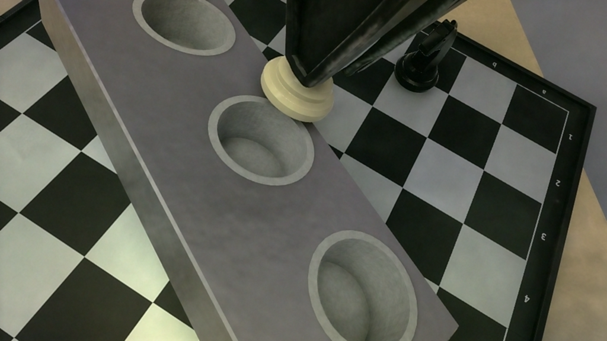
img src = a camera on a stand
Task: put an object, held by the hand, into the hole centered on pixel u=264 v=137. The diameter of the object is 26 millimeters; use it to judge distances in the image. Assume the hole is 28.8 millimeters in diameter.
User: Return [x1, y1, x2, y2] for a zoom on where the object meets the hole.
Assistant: [190, 50, 390, 250]
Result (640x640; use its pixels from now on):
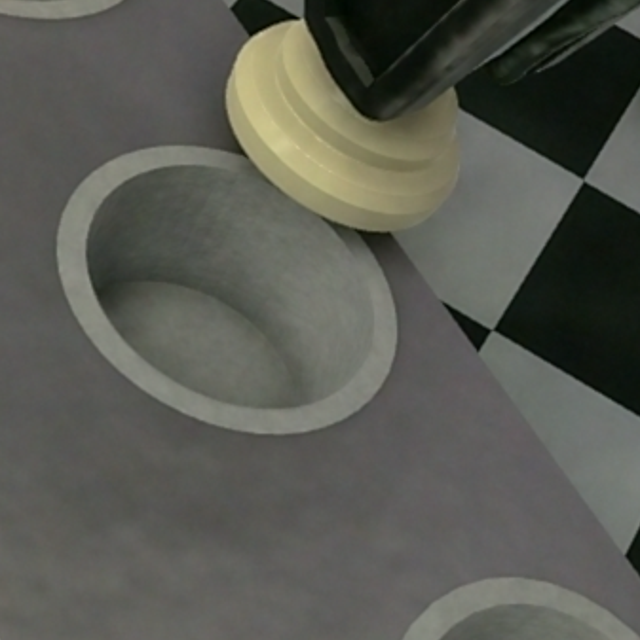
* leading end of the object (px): (337, 138)
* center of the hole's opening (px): (237, 279)
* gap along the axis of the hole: 3.9 mm
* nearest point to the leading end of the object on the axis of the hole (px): (252, 254)
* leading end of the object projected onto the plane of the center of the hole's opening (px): (322, 163)
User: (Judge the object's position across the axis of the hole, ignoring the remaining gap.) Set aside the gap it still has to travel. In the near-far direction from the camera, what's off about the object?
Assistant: It's too far from the camera.
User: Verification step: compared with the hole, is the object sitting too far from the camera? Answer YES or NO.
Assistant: YES
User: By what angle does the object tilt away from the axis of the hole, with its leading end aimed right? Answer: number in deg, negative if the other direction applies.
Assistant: -2
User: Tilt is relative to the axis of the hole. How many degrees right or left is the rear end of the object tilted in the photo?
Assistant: 2° right.
